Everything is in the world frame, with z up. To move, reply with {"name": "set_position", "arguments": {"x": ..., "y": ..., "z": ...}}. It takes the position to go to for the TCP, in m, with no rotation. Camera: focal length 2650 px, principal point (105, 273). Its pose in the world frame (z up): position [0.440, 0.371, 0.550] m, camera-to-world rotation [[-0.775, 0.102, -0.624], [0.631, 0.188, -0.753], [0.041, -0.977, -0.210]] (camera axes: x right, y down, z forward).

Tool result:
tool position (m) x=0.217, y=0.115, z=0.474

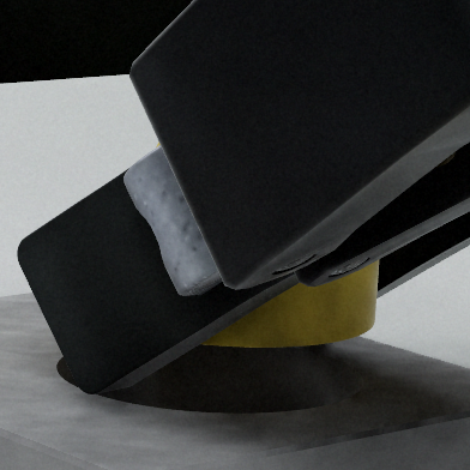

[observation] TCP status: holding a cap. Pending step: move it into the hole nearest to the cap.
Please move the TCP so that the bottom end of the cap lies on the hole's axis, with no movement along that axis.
{"name": "set_position", "arguments": {"x": 0.218, "y": 0.113, "z": 0.474}}
